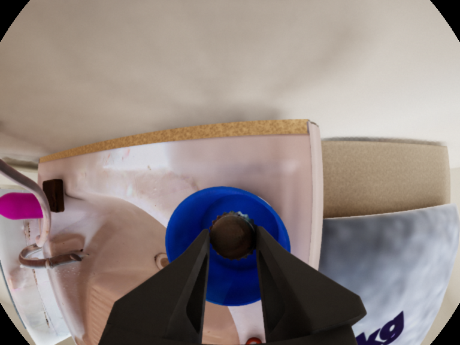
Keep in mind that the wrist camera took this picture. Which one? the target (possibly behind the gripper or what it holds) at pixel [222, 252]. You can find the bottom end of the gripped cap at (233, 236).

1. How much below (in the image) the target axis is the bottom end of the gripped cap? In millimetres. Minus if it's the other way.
-15.4

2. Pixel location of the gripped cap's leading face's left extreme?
(208, 234)

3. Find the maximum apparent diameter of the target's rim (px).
123 px

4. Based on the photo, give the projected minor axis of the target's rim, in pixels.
110 px

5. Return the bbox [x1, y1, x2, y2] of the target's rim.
[167, 190, 287, 303]

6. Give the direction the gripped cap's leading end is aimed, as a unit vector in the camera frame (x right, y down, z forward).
[0.19, 0.11, 0.98]

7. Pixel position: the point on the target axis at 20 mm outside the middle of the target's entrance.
(213, 263)

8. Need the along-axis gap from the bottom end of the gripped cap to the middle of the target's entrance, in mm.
8.6 mm

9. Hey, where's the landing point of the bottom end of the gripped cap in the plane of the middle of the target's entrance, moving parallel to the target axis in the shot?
(236, 233)

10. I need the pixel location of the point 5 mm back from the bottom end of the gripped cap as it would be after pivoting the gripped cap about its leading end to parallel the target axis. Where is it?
(231, 238)

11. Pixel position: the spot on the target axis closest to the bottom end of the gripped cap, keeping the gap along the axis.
(218, 257)
